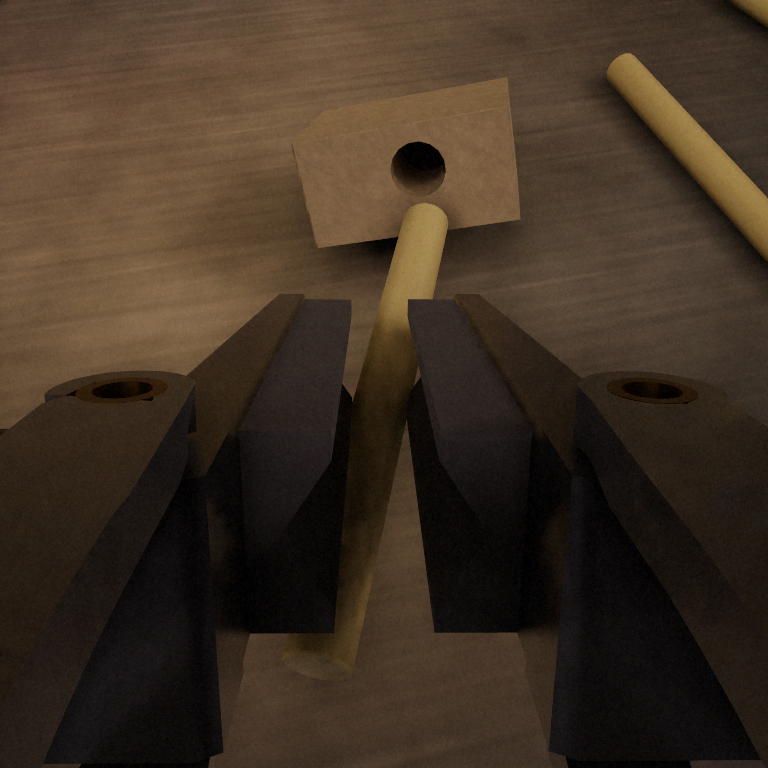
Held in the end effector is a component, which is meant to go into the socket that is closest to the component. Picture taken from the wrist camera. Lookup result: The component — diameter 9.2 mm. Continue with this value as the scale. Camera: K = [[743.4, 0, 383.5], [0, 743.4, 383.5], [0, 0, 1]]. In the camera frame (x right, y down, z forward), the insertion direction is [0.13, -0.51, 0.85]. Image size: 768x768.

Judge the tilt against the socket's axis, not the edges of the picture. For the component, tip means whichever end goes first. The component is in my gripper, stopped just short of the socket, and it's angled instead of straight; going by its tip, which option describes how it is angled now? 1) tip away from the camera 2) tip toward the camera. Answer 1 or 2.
2

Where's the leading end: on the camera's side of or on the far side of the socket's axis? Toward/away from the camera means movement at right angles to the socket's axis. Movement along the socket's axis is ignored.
far side

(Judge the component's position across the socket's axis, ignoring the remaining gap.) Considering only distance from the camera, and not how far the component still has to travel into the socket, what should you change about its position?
Move it closer to the camera
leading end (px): (426, 220)
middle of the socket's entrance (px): (417, 170)
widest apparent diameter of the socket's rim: 56 px
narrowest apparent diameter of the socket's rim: 54 px
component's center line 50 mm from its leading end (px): (380, 408)
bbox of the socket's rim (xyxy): [390, 142, 445, 196]
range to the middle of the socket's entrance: 15.7 cm
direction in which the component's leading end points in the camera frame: [0.19, -0.76, 0.63]
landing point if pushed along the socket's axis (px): (427, 216)
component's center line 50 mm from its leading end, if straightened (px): (398, 329)
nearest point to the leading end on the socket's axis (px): (416, 173)
